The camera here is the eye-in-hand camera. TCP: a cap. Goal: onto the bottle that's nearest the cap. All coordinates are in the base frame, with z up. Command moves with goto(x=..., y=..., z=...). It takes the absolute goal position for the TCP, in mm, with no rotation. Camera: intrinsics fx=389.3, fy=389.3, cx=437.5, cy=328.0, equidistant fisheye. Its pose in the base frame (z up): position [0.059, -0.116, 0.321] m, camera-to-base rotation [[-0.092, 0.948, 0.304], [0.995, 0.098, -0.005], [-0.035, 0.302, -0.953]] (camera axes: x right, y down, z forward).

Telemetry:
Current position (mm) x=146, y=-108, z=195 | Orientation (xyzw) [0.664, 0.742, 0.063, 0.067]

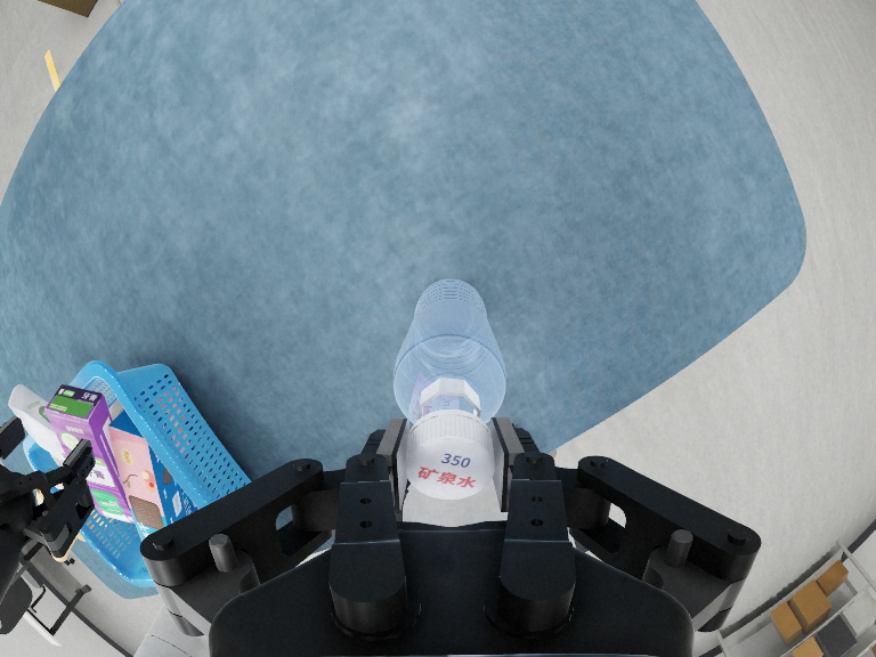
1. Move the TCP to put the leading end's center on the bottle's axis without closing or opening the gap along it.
goto(x=144, y=-109, z=195)
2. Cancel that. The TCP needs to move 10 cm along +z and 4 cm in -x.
goto(x=106, y=-108, z=295)
